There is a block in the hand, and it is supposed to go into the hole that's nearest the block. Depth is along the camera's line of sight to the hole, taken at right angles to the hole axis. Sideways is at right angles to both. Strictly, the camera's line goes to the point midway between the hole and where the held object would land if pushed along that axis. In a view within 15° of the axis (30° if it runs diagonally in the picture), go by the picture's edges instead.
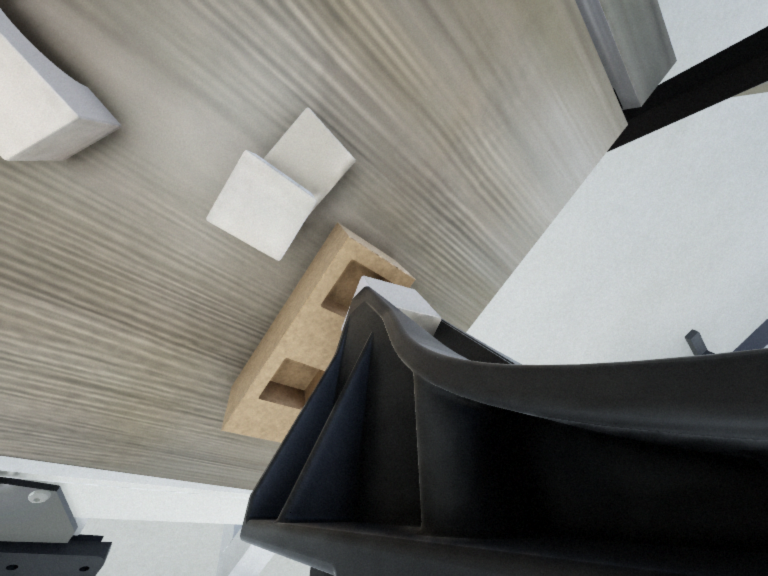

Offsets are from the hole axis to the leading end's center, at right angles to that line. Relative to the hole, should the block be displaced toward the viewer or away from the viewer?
Toward the viewer
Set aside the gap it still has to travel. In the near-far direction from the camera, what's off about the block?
It's too far from the camera.
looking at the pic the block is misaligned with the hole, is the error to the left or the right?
to the right
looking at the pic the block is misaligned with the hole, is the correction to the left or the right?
to the left
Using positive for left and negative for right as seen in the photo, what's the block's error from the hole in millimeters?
-5 mm
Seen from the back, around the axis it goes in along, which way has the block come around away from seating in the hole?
Counterclockwise
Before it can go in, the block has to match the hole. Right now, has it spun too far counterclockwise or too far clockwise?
counterclockwise
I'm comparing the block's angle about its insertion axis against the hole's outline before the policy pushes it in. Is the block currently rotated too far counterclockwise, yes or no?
Yes.
